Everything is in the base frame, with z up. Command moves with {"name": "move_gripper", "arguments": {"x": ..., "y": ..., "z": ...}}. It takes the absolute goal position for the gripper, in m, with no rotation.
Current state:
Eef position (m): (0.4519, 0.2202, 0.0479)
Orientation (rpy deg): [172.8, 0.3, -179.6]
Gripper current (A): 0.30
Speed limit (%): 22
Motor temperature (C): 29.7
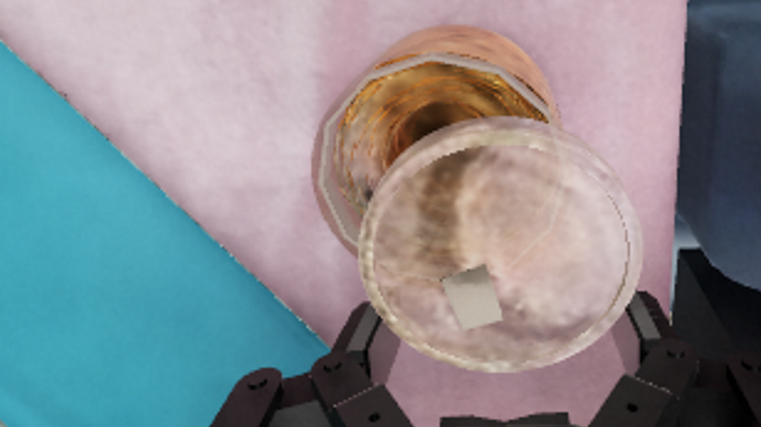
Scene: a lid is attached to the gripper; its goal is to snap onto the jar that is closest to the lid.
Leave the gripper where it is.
{"name": "move_gripper", "arguments": {"x": 0.4519, "y": 0.2202, "z": 0.0479}}
